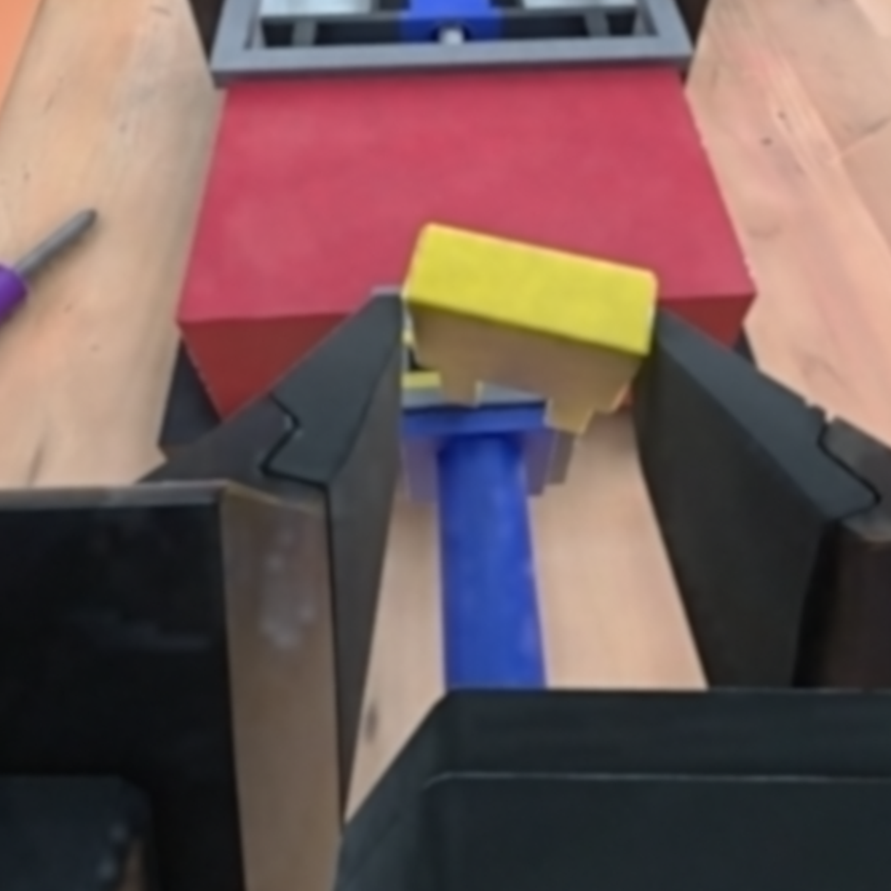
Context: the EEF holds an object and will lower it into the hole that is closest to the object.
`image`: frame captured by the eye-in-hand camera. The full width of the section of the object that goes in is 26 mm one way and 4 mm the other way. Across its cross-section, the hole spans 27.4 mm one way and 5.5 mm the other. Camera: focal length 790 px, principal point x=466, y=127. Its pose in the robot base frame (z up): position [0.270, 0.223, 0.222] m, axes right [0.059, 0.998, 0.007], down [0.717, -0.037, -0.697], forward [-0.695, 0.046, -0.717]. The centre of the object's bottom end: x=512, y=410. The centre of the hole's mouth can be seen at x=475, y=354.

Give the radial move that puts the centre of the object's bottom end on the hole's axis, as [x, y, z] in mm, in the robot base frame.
[-12.6, -6.0, 0.0]
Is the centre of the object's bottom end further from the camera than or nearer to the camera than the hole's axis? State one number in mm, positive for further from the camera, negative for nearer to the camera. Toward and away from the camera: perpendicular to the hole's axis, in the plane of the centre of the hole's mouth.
-11.6
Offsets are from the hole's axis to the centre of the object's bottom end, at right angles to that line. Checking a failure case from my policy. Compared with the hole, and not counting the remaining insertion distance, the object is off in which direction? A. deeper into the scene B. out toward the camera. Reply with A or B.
B
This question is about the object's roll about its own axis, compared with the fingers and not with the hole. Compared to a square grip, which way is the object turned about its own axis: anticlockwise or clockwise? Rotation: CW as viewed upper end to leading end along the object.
clockwise
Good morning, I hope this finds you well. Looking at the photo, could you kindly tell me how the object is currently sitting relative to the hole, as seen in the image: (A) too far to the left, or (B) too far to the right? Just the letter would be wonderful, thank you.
B
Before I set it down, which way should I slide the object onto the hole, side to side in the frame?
Left
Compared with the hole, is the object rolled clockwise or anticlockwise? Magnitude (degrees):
17.2° clockwise
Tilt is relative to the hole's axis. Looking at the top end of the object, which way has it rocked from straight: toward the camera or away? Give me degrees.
Toward the camera, 10.8°
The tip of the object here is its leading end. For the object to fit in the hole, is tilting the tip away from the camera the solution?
No
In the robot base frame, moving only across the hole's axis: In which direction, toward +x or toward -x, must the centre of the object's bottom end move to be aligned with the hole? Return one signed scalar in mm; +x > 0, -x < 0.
-12.6
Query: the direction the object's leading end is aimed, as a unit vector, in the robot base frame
[-0.19, 0.03, -0.98]
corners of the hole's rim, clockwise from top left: x=403, y=343, x=544, y=336, x=548, y=366, x=404, y=373
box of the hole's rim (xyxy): [403, 336, 548, 373]
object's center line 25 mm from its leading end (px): x=517, y=371
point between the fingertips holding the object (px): x=516, y=337
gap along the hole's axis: 1.7 mm
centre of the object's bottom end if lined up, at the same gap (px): x=475, y=350
